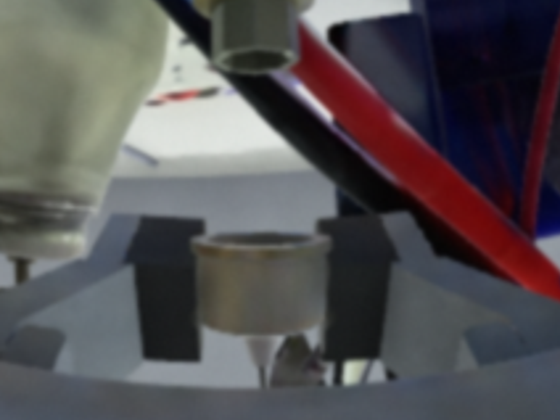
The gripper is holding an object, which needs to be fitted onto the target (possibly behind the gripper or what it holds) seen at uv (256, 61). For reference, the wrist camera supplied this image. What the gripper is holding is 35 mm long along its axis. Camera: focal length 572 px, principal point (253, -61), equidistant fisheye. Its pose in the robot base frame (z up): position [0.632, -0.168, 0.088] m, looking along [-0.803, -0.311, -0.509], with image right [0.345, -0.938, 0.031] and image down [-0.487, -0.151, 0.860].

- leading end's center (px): (260, 239)
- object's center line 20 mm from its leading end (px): (261, 369)
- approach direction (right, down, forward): [-0.03, -0.86, 0.51]
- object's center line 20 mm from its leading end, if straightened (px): (265, 374)
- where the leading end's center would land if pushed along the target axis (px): (254, 57)

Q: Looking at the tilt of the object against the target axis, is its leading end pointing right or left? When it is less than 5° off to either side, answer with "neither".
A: neither

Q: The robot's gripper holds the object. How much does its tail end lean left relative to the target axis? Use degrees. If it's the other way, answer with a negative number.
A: 1

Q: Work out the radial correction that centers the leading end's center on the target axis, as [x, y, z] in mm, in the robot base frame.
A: [-1.7, -0.9, 0.0]

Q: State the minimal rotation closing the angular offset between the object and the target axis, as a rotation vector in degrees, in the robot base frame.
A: [-1, 7, 0]

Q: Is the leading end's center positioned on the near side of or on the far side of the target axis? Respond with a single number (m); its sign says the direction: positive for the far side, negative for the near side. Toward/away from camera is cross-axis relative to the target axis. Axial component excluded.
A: -0.0019

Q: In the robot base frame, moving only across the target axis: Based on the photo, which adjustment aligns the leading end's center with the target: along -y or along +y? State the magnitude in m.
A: -y, 0.0009 m

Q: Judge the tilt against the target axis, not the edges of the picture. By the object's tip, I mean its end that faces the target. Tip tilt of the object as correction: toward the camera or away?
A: As correction, the tip should be tilted 7° away from the camera.

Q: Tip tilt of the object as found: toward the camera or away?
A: As found, the tip is tilted 7° toward the camera.
